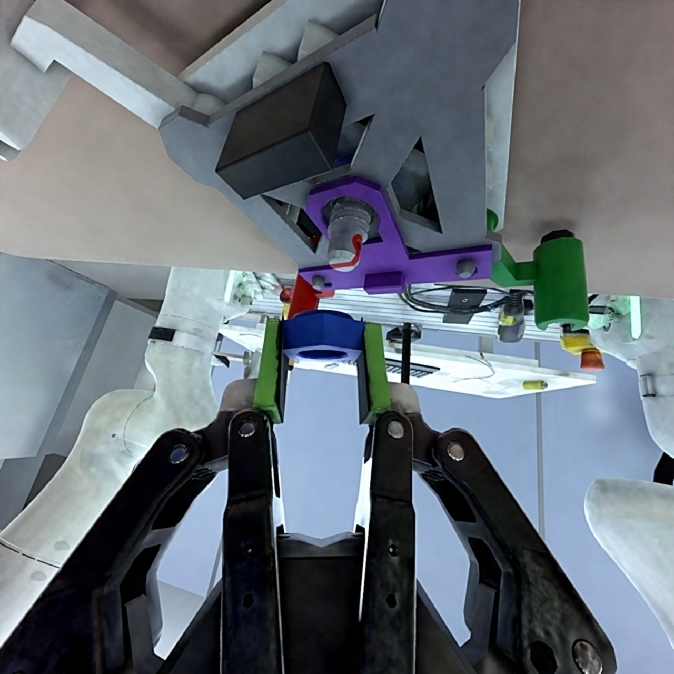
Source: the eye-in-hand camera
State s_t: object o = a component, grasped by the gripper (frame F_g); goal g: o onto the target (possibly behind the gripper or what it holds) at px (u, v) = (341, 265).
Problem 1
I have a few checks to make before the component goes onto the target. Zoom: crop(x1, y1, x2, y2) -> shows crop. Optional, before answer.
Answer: crop(260, 200, 430, 370)
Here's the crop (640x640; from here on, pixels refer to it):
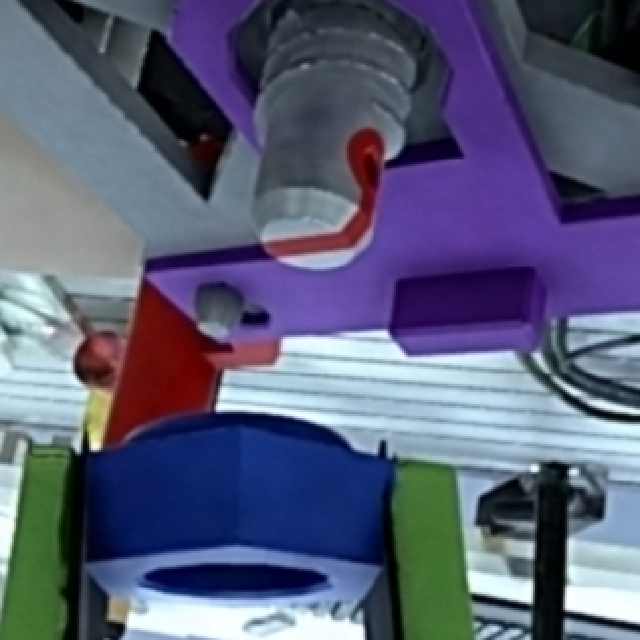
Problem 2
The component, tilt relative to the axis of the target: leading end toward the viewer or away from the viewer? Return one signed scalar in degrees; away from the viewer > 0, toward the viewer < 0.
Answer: -0.1
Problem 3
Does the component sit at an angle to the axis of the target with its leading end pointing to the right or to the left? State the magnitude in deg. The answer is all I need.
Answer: left, 10.0°
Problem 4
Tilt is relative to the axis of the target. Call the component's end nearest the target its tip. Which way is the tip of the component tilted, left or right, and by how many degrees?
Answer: Left, 10.0 degrees
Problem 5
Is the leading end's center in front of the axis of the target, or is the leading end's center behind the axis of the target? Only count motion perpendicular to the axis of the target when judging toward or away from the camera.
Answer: in front
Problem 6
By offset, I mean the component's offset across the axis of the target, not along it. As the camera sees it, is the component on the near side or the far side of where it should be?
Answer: the near side
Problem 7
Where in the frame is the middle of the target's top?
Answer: [306, 245]
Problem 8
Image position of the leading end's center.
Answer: [237, 448]
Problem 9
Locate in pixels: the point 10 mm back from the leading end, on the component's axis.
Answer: [236, 531]
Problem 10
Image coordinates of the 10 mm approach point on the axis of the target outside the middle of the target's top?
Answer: [293, 315]
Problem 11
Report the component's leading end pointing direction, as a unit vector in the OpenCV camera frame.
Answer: [0.00, -0.97, 0.25]
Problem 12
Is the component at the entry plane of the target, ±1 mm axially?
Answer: no
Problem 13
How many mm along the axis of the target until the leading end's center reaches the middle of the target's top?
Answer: 29.5 mm
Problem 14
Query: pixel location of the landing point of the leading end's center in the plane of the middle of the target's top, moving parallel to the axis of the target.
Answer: [281, 227]
